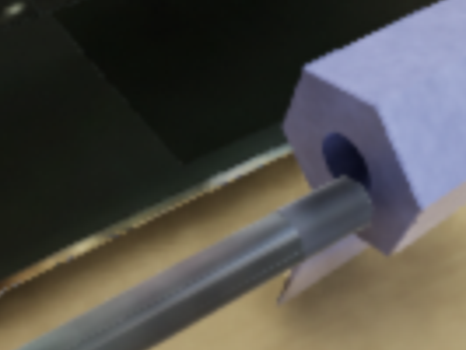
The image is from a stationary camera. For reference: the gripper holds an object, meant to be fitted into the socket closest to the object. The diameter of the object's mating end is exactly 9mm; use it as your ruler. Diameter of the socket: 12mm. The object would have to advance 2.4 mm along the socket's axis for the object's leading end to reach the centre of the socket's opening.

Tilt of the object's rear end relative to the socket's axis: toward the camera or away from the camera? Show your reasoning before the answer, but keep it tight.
Leading end at (357, 199)
30 mm back along its center line: (207, 282)
If it were straight, that would be at (207, 294)
The difference has a component of 5.2 px toward the camera
At about 2.1 px/mm, that's 5.2 / 2.1 = 2.5 mm
Its rear end leans asin(2.5 / 30) = 5° that way, so its leading end points away from the camera
So: toward
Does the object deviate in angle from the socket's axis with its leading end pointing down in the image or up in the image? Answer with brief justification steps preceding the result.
Leading end at (357, 199)
30 mm back along its center line: (207, 282)
If it were straight, that would be at (207, 294)
The difference has a component of 10.5 px up in the image
At about 6.89 px/mm, that's 10.5 / 6.89 = 1.5 mm
Its rear end leans asin(1.5 / 30) = 3° that way, so its leading end points down in the image
So: down
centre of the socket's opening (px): (345, 165)
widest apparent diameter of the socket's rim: 73 px
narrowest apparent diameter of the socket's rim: 36 px
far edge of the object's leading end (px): (343, 207)
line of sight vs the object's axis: 56°
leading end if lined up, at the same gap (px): (334, 171)
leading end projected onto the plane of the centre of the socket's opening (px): (368, 192)
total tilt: 6°
